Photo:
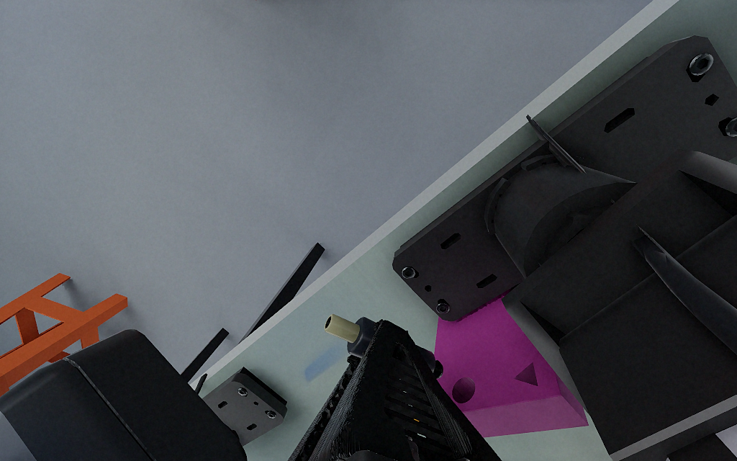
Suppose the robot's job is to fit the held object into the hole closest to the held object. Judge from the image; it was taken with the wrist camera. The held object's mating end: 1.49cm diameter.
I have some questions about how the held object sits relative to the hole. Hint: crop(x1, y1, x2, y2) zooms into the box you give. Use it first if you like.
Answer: crop(410, 330, 530, 450)
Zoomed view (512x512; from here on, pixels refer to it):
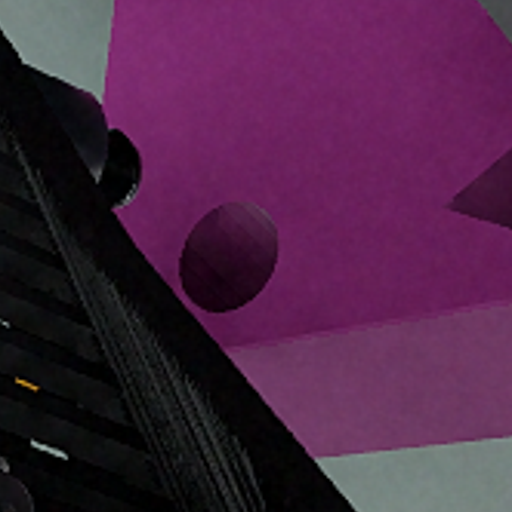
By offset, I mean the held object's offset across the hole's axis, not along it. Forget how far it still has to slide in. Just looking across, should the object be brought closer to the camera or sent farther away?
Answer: farther away
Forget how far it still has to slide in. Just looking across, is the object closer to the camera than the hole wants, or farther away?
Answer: closer
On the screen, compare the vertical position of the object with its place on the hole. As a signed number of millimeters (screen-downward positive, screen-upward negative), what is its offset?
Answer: +2.2 mm
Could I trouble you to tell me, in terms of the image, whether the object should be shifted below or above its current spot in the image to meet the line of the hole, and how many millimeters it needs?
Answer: Above, 2.2 mm
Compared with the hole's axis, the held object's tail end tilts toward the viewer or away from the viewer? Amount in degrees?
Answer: Toward, 2°
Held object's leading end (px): x=121, y=174
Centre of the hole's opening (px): x=227, y=255
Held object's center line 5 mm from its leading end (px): x=90, y=161
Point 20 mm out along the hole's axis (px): x=137, y=165
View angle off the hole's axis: 47°
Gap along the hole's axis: 28.4 mm
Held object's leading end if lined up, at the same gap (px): x=97, y=126
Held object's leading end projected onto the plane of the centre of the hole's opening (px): x=259, y=309
